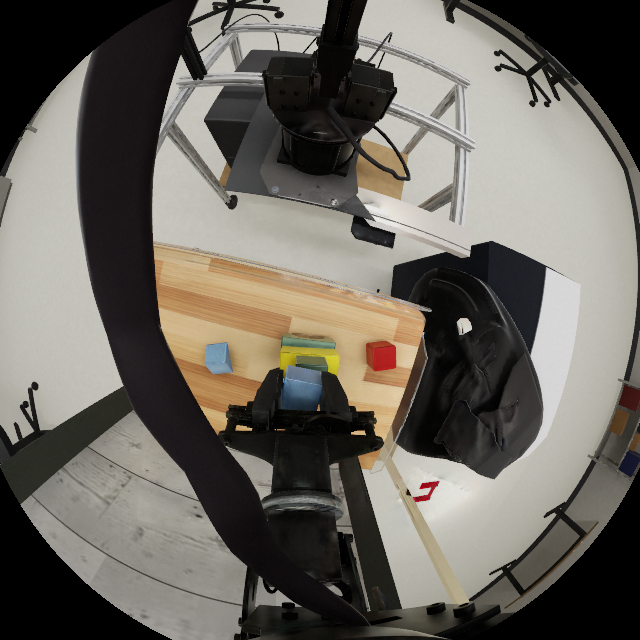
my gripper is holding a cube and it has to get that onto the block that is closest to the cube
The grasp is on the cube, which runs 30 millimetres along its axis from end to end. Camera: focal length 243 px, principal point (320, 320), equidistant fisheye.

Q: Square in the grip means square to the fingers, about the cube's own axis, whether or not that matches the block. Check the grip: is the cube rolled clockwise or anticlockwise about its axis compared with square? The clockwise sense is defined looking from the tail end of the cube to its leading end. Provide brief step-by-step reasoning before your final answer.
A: Across its leading end, its midline runs from (284, 379) to (317, 386)
Square in the fingers, that would run from (283, 382) to (317, 383)
So it's rolled about 9° clockwise
=> Clockwise
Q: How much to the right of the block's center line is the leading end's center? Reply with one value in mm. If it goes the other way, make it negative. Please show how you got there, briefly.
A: Leading end at (300, 383), block at (310, 380)
Gap along the axis ≈ 5.8 mm
Pushed straight on, it lands at (300, 380)
Its miss has a component of 10.2 px to the left
Scale that way ≈ 1.14 px/mm
Offset = 10.2 / 1.14 = 8.9 mm
=> -8.9
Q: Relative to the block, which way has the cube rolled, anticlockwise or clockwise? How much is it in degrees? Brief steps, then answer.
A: Across its leading end, its midline runs from (284, 379) to (317, 386)
Matched to the block, that would run from (283, 382) to (317, 383)
So it's rolled about 9° clockwise
=> 9° clockwise
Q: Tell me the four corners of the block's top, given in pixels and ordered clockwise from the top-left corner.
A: (295, 363), (328, 365), (326, 396), (293, 394)
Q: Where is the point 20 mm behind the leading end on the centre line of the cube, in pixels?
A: (300, 392)
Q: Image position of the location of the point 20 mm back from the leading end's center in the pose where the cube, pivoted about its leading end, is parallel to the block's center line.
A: (300, 392)
